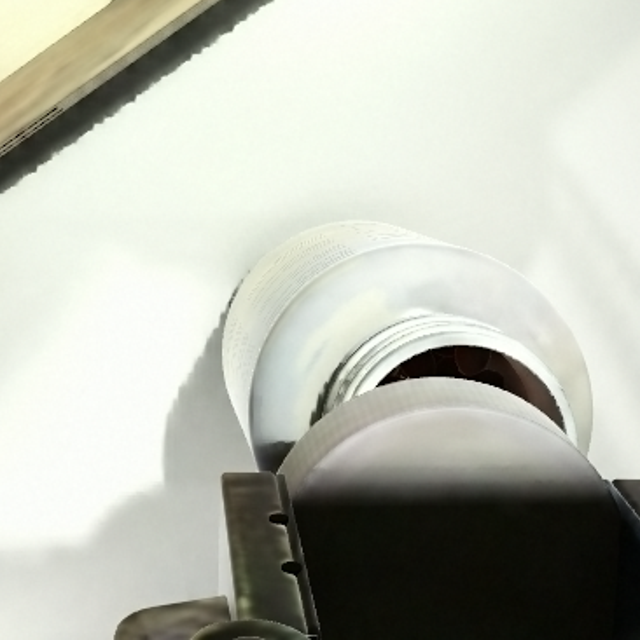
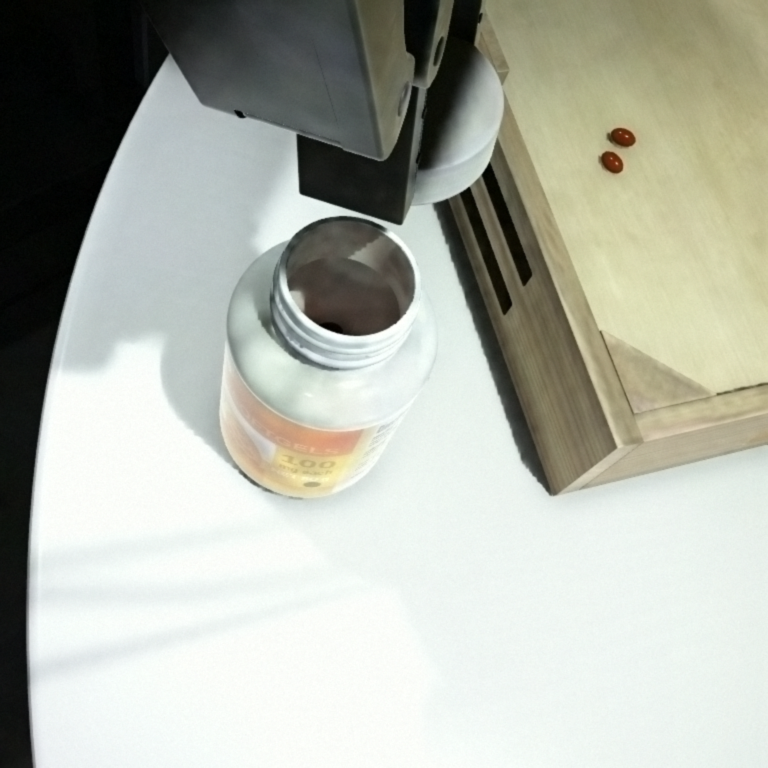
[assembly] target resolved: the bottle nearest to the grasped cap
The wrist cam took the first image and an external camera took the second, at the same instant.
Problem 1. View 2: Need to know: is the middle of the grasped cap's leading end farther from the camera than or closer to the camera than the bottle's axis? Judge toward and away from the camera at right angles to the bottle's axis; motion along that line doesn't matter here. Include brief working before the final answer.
View 2: leading end at [397, 127], bottle at [351, 276]
View 1: leading end at [430, 541], bottle at [459, 450]
Let g be the gap along the axis, d the offset away from view 2's camera, and s the offset to the right in view 2
s ≈ -0.6 mm
In view 2 it looks 31.9 mm out along the axis: 0.52 g + 0.85 d = 31.9
In view 1 it looks 4.7 mm out along the axis: 0.32 g - 0.64 d - 0.7 s = 4.7
Solving: g = 39.8 mm, d = 13.2 mm
So: farther

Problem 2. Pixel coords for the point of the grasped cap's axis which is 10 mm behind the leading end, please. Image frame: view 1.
[449, 576]

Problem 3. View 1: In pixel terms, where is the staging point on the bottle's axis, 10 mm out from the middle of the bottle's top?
[477, 467]

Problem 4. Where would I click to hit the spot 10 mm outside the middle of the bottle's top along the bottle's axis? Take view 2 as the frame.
[358, 254]

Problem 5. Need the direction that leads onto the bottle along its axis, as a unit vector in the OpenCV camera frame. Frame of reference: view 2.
[-0.20, 0.39, 0.90]

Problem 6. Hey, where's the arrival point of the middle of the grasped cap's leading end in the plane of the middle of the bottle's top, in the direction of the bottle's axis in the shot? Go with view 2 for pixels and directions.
[363, 232]

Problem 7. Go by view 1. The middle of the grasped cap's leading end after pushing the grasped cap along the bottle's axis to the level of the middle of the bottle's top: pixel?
[369, 462]

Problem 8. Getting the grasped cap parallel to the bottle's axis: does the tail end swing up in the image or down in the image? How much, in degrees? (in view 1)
5° up

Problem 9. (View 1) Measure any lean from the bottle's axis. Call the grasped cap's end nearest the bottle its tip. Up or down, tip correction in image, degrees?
Down 5°
